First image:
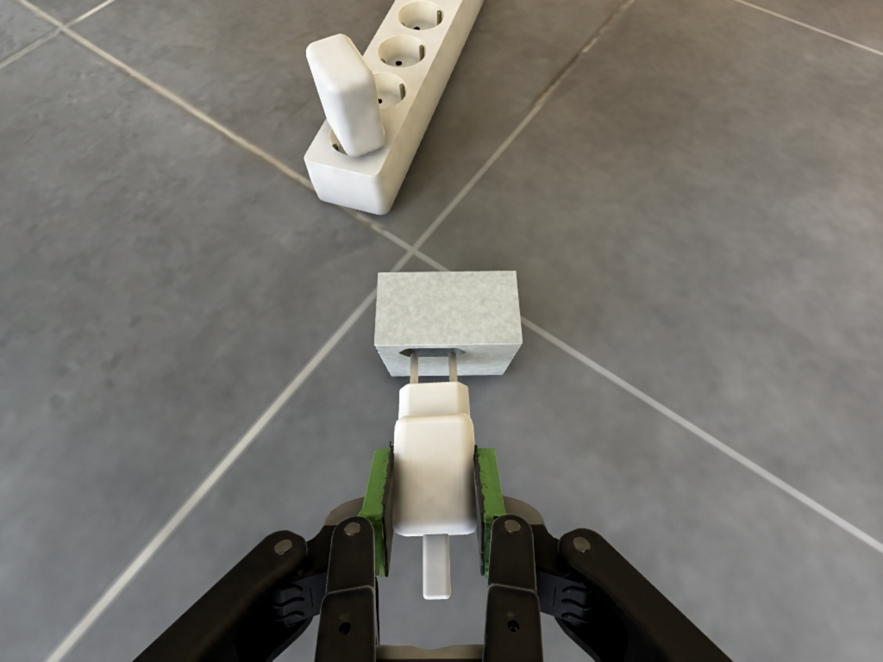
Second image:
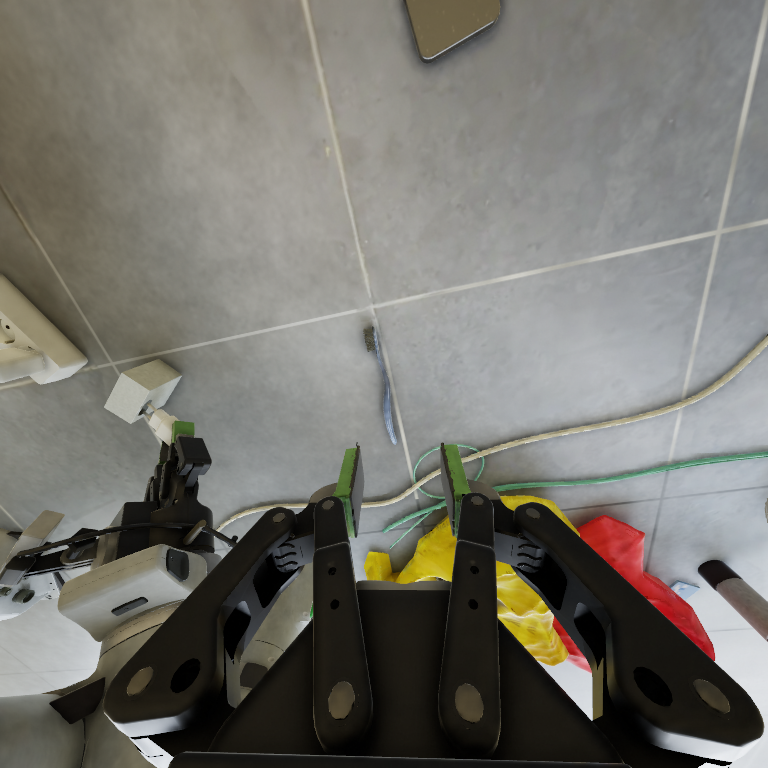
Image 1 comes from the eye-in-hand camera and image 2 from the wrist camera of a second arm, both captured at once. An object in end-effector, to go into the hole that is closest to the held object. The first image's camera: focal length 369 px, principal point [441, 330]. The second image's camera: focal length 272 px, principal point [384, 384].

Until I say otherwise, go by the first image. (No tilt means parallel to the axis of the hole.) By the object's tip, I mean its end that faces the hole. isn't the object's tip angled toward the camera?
no
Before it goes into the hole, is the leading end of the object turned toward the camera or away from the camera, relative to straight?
away
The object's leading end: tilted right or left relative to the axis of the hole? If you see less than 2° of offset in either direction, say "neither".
neither
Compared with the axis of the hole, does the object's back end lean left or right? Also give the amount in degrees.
Right, 1°
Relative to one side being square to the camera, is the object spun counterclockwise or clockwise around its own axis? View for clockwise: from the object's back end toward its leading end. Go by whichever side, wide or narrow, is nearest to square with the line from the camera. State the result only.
Counterclockwise
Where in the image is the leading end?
[433, 354]
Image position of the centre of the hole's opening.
[432, 352]
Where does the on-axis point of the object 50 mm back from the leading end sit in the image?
[434, 461]
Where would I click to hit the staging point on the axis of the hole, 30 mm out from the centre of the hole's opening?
[432, 415]
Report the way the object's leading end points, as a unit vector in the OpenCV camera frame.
[-0.03, -0.85, 0.53]
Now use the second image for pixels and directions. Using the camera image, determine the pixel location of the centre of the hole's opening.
[145, 407]
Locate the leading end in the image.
[145, 407]
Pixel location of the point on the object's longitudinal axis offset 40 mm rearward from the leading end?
[167, 427]
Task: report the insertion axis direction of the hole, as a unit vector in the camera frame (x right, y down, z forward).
[-0.75, -0.62, -0.22]
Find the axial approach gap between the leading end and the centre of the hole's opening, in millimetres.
0.9 mm
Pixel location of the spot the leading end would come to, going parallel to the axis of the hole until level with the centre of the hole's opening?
[145, 407]
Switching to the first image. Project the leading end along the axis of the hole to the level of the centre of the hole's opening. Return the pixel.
[433, 352]
